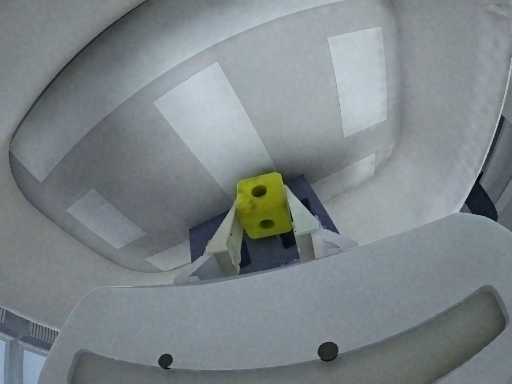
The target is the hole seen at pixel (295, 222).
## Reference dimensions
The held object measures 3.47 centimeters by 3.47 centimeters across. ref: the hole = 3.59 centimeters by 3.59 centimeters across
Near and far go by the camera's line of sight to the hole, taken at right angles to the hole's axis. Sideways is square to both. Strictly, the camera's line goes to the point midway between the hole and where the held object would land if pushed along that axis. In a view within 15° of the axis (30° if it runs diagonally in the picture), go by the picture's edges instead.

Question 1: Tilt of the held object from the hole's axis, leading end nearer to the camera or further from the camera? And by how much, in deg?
0°
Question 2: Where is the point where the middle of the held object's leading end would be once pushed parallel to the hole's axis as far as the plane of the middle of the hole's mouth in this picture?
(270, 220)
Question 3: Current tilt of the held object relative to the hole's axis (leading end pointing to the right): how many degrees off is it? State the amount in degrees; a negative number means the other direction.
-7
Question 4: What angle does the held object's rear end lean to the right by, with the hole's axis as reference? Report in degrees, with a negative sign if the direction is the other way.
7
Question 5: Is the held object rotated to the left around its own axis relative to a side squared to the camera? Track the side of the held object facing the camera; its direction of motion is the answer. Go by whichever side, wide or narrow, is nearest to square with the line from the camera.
Yes
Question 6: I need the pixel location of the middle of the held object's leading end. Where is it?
(269, 219)
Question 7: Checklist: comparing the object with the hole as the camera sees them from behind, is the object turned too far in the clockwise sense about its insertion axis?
Yes
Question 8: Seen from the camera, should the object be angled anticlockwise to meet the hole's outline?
Yes
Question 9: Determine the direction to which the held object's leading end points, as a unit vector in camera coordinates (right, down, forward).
[0.26, 0.66, 0.70]
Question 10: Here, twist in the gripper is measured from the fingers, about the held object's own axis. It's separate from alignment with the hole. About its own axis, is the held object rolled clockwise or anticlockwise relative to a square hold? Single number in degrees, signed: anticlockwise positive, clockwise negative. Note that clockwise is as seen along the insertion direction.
-2
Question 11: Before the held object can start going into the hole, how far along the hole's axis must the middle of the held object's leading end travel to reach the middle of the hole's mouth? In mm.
3 mm
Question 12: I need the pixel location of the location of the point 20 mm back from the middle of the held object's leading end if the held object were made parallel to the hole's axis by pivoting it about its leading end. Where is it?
(261, 205)
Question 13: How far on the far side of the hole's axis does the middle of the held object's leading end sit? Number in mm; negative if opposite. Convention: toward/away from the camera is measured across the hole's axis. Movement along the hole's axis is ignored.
14
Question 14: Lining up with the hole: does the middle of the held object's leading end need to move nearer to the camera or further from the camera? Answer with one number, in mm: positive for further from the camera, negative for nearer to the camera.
-14
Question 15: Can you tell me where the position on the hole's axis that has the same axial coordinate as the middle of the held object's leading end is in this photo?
(295, 220)
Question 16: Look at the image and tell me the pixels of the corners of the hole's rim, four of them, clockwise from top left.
(269, 215), (307, 197), (325, 229), (282, 250)
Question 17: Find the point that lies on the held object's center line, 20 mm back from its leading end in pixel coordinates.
(263, 204)
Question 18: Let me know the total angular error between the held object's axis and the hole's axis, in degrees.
7
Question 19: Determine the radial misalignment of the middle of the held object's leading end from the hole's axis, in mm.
22
